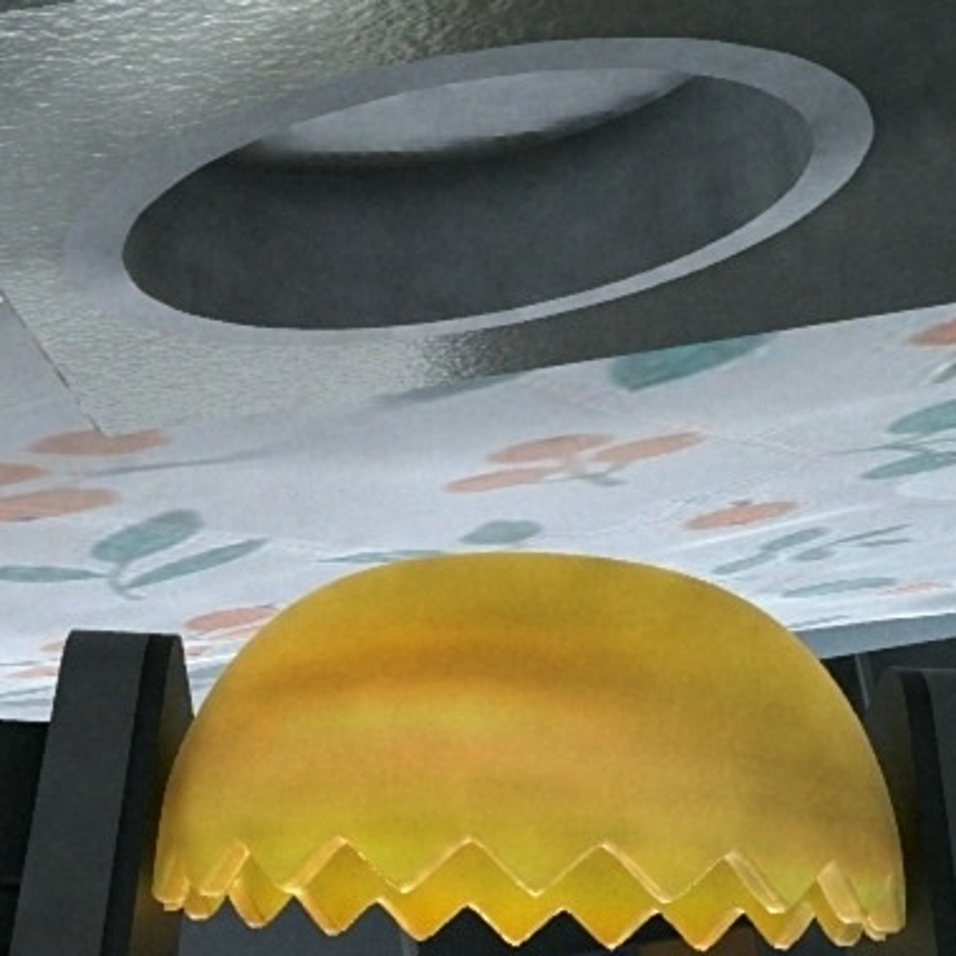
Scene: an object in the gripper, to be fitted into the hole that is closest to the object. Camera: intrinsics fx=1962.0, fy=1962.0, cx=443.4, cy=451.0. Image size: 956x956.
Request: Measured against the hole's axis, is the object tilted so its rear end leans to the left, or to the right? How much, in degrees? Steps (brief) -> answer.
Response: Leading end at (532, 591)
20 mm back along its center line: (524, 899)
If it were straight, that would be at (586, 896)
The difference has a component of 61.5 px to the left
At about 15.69 px/mm, that's 61.5 / 15.69 = 3.9 mm
Its rear end leans asin(3.9 / 20) = 11° that way, so its leading end points to the right
Final answer: Left, 11 deg
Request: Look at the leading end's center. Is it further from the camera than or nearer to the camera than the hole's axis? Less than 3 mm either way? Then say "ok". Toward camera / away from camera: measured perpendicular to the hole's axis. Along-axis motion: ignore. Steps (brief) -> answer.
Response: Leading end at (532, 591), hole at (469, 219)
Gap along the axis ≈ 25.6 mm
Pushed straight in, it lands at (469, 229)
Its miss has a component of 9.7 px further from the camera
Scale that way ≈ 4.74 px/mm
Offset = 9.7 / 4.74 = 2.0 mm
Final answer: ok
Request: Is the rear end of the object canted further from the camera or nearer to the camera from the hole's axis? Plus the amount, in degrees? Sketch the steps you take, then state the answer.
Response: If it were straight, the object would be seen about 82° from end-on
It's seen about 77° from end-on
Its rear end leans 82 - 77 = 5° nearer to the camera, so its leading end points further from the camera
Final answer: Nearer, 5 deg
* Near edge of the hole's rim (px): (445, 84)
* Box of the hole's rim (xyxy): [122, 68, 813, 329]
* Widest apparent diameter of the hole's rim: 700 px
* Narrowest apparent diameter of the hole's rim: 232 px
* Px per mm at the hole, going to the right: 14.7
